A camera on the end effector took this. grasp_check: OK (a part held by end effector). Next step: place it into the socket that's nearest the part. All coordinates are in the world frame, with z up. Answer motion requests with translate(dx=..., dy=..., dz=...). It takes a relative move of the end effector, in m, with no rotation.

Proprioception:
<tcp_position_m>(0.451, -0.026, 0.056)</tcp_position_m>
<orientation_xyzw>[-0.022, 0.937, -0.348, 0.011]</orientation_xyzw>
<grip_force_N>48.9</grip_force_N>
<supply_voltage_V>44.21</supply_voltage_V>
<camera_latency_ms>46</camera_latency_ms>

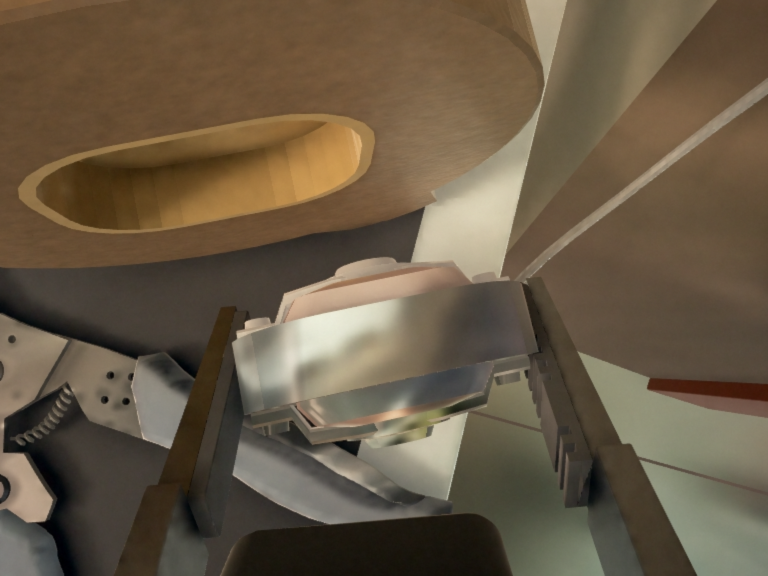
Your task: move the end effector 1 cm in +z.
translate(dx=0.000, dy=0.000, dz=0.010)
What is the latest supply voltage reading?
44.21 V
